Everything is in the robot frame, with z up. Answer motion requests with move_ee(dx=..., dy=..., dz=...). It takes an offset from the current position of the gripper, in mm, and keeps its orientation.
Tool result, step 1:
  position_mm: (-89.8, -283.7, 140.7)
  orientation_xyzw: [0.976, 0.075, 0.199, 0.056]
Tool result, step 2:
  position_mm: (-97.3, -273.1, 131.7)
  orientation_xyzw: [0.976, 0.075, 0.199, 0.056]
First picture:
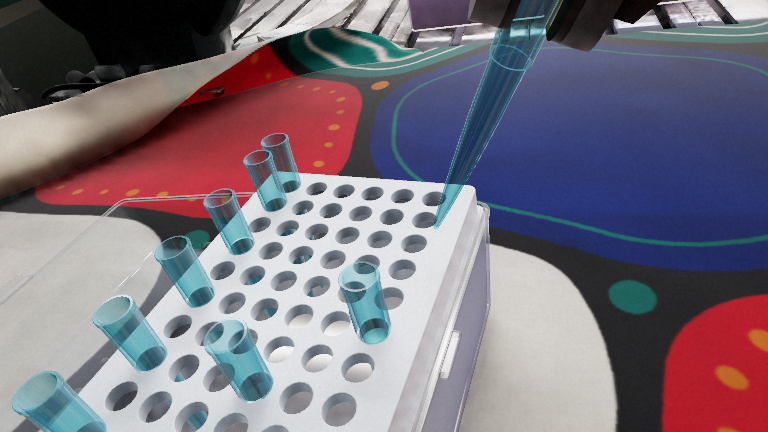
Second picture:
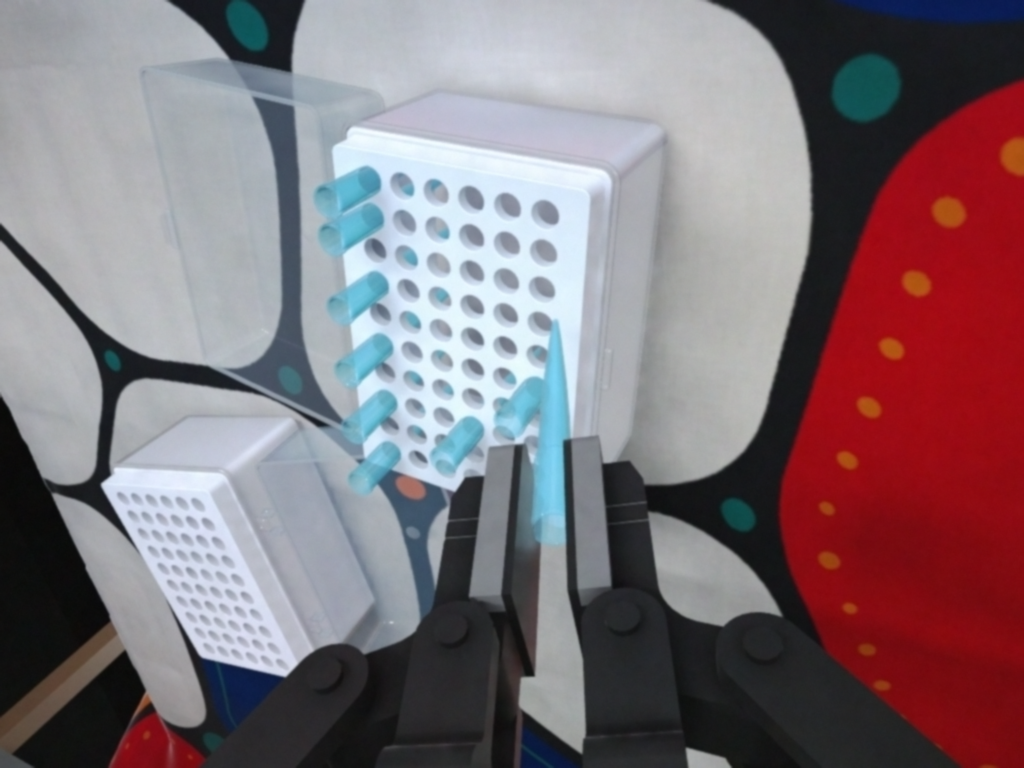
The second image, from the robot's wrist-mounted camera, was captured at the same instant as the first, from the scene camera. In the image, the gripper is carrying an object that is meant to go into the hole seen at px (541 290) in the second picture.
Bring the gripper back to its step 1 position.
move_ee(dx=7.5, dy=-10.6, dz=9.0)

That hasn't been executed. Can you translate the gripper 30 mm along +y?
move_ee(dx=0.0, dy=30.0, dz=0.0)
